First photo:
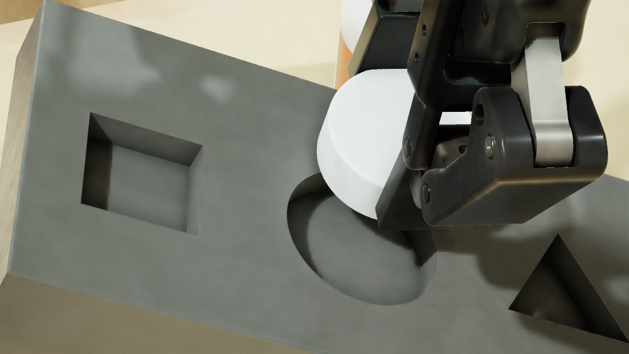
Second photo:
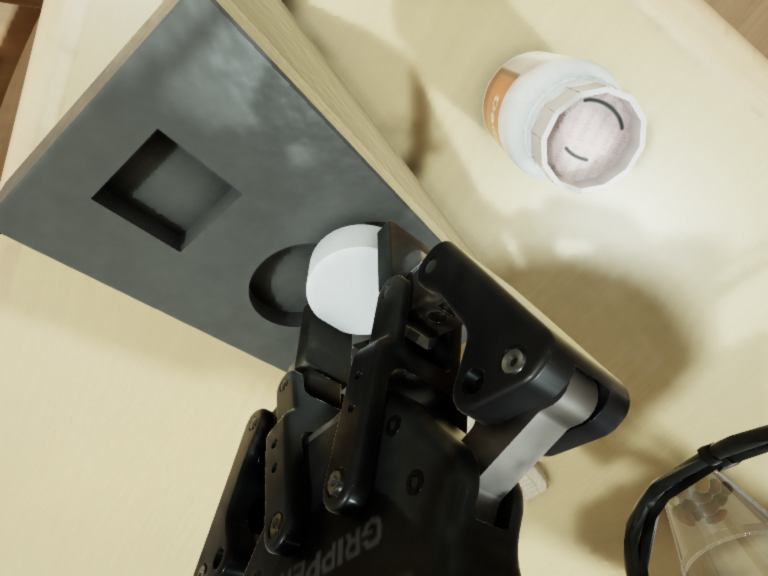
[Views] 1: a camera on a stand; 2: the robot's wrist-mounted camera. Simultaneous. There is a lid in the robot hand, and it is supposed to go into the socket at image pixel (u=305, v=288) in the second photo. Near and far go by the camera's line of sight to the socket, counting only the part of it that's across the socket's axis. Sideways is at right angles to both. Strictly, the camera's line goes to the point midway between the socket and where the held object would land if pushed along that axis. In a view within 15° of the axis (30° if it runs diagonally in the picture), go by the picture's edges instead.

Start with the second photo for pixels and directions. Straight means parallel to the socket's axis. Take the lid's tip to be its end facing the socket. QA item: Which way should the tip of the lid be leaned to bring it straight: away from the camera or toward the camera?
The tip should be leaned 8° toward the camera.

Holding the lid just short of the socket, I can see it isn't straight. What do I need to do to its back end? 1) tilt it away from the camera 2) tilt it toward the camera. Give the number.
1

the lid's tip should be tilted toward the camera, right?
yes

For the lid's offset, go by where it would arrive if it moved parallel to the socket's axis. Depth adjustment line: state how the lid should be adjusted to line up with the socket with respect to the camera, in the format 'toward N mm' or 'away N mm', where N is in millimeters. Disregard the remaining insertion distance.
away 7 mm

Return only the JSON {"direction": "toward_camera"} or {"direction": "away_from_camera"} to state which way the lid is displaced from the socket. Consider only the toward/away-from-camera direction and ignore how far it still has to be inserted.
{"direction": "toward_camera"}

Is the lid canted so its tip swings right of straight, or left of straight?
Right

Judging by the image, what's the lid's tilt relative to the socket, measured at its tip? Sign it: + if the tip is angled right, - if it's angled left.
14°

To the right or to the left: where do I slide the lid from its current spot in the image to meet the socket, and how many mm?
To the left, 26 mm

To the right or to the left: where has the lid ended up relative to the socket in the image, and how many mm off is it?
To the right, 26 mm

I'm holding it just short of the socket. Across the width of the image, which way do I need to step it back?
To the left.
